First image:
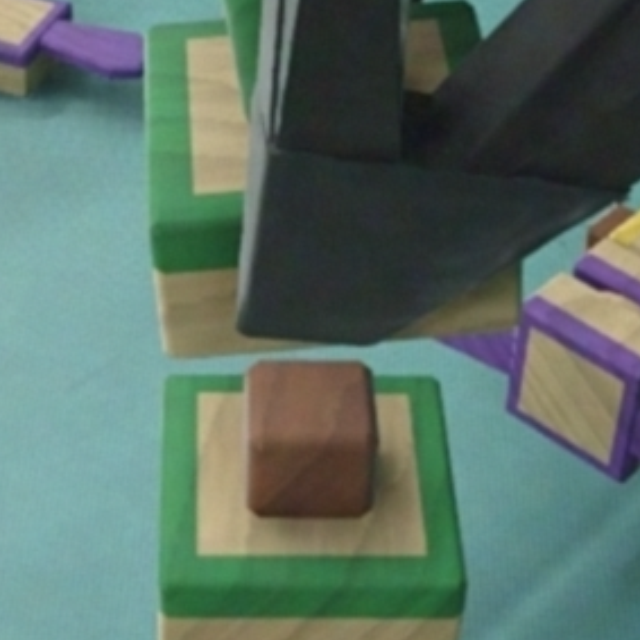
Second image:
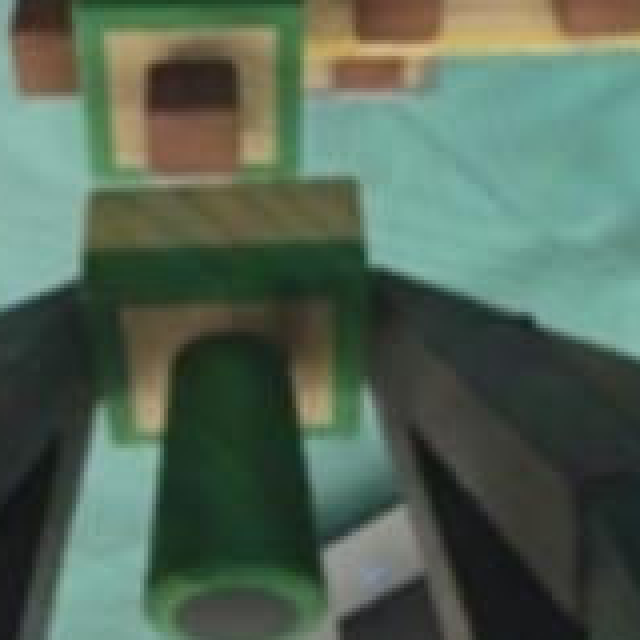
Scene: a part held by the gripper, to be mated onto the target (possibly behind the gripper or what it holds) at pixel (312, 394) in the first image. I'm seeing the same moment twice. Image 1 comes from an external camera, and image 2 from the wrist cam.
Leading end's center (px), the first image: [329, 239]
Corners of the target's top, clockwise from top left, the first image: [249, 352], [369, 352], [378, 439], [252, 439]
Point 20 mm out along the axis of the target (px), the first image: [321, 245]
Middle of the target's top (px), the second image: [192, 148]
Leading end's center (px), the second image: [227, 267]
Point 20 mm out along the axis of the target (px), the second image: [192, 246]
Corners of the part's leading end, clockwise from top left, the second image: [84, 181], [360, 169], [353, 342], [114, 351]
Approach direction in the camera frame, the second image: [0.00, -0.69, 0.73]
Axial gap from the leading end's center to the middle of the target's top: 24 mm
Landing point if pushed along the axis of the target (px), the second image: [224, 145]
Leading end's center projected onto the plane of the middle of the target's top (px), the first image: [317, 424]

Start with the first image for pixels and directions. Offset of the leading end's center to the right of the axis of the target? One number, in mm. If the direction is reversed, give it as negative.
1

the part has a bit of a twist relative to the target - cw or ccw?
ccw

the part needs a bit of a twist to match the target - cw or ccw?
cw

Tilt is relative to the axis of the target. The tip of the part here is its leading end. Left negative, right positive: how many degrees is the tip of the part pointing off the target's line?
5.3°

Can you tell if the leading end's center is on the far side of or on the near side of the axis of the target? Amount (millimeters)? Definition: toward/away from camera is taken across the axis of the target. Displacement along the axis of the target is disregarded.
4 mm to the near side

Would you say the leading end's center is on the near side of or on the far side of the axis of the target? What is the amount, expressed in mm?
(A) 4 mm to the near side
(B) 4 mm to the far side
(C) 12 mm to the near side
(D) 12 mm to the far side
A

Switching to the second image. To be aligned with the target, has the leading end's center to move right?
No

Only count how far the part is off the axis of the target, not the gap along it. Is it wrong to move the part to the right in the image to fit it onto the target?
Yes

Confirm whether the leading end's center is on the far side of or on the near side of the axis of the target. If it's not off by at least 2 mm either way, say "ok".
ok
